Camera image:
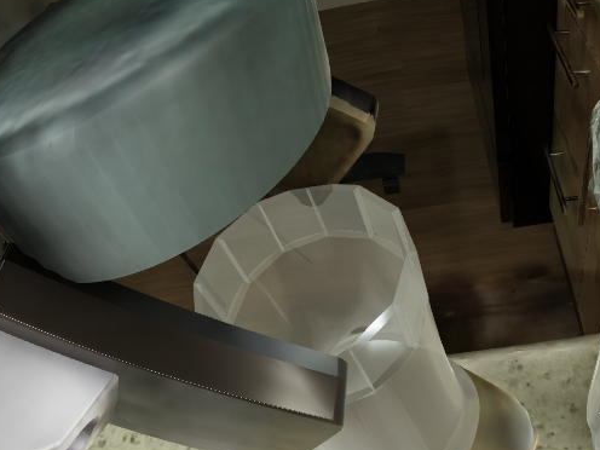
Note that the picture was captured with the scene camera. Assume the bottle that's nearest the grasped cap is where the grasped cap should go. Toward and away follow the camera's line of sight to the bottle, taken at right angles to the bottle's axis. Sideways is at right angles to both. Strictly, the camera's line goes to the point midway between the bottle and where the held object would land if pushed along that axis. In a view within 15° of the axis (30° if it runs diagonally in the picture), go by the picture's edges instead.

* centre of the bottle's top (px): (297, 268)
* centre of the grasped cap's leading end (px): (159, 133)
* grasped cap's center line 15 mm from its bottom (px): (103, 20)
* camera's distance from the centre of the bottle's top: 8.1 cm
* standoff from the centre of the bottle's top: 29 mm
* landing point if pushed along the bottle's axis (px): (251, 284)
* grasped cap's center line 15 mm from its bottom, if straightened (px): (101, 20)

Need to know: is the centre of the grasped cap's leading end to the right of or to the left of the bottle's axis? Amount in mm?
left, 7 mm

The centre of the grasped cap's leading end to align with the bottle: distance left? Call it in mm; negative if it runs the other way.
-7

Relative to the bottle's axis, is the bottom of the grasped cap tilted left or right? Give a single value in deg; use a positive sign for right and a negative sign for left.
-1

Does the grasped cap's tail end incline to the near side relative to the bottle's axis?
yes

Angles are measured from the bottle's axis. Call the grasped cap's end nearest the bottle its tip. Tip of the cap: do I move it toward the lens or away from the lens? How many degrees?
Toward the lens, 2°
